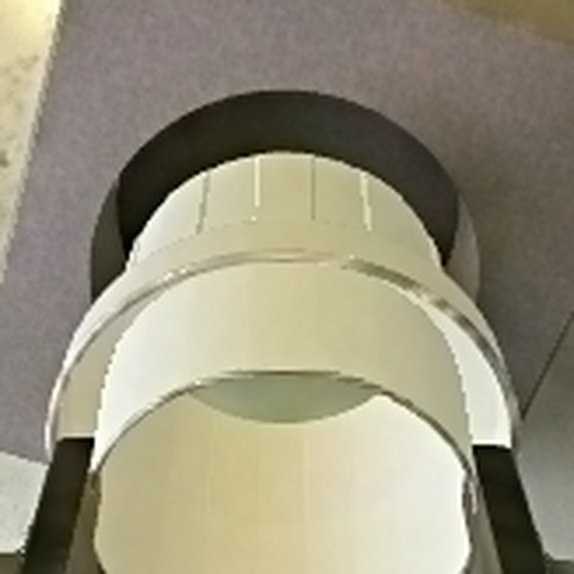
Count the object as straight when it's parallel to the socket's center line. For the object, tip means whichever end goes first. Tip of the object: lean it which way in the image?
Right

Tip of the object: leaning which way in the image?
Left

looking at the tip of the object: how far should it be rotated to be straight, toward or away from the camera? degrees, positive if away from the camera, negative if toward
+7.7°

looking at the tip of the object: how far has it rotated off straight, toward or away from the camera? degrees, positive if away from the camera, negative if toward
-7.7°
